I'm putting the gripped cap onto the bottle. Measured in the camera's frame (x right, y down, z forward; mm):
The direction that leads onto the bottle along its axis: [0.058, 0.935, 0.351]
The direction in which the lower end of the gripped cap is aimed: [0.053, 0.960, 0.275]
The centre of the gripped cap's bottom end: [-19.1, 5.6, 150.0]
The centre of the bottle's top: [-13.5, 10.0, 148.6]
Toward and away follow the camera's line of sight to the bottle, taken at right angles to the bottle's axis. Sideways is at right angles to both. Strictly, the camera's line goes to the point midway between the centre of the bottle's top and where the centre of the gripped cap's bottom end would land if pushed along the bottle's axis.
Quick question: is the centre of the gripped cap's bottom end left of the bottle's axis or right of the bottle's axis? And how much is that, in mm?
5 mm left

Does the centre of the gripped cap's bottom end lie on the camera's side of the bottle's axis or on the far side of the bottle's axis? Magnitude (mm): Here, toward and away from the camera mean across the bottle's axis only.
4 mm to the far side

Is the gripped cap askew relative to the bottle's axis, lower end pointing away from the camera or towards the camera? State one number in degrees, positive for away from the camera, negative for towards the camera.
-5

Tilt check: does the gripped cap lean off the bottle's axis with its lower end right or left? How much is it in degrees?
1° left
